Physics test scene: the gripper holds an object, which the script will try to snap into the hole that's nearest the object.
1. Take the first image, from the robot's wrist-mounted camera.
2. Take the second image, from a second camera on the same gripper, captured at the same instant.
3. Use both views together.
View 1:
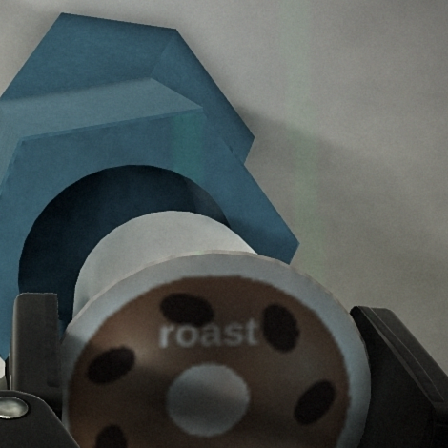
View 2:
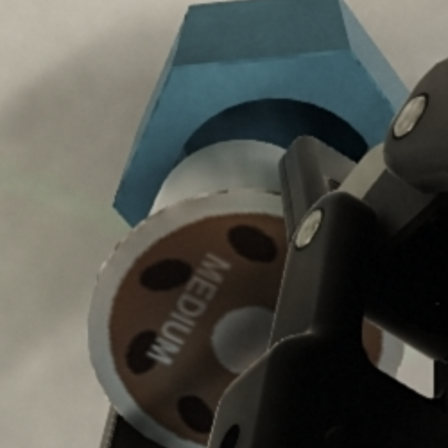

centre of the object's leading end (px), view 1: [166, 297]
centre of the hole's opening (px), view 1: [128, 273]
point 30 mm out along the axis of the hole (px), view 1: [168, 332]
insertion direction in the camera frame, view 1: [-0.10, -0.31, 0.95]
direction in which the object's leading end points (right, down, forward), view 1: [0.02, -0.34, 0.94]
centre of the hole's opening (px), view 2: [275, 194]
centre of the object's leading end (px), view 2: [242, 219]
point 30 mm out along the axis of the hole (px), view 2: [276, 279]
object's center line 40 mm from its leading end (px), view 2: [245, 323]
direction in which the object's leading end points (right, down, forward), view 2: [0.01, -0.30, 0.95]
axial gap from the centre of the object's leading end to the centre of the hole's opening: 4 mm
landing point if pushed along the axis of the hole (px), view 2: [243, 209]
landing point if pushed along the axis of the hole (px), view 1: [161, 290]
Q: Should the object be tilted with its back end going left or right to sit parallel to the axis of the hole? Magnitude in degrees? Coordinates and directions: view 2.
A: left, 2°
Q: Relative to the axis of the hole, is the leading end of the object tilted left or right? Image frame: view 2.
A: left
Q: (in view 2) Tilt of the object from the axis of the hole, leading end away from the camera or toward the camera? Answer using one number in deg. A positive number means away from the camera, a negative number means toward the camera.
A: 7
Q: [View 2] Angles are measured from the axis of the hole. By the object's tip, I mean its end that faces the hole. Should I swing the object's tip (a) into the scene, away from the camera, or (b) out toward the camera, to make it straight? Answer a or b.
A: b
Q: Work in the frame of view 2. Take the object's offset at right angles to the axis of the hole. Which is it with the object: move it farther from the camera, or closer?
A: Move it closer to the camera, 4 mm.
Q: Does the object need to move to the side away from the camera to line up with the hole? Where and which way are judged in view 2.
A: No
